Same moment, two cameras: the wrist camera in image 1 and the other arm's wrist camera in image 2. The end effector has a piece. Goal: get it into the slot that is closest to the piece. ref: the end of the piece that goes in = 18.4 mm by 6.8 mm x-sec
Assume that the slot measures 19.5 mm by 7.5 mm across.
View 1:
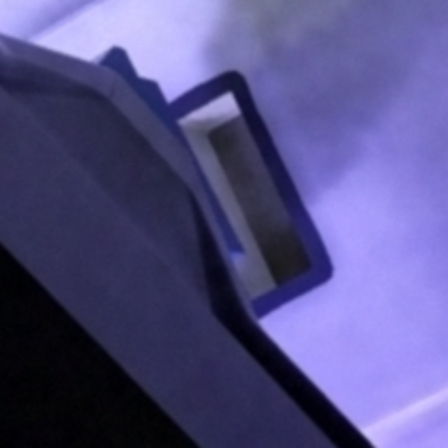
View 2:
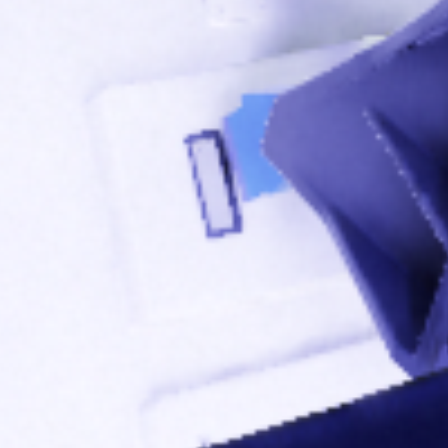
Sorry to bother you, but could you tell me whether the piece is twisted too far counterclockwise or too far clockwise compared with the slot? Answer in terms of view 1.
Counterclockwise
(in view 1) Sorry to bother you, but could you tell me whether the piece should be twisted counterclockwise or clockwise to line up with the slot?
Clockwise
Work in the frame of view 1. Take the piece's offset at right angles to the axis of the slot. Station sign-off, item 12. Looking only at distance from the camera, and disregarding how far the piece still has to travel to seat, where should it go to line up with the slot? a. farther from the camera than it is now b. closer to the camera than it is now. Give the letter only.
b
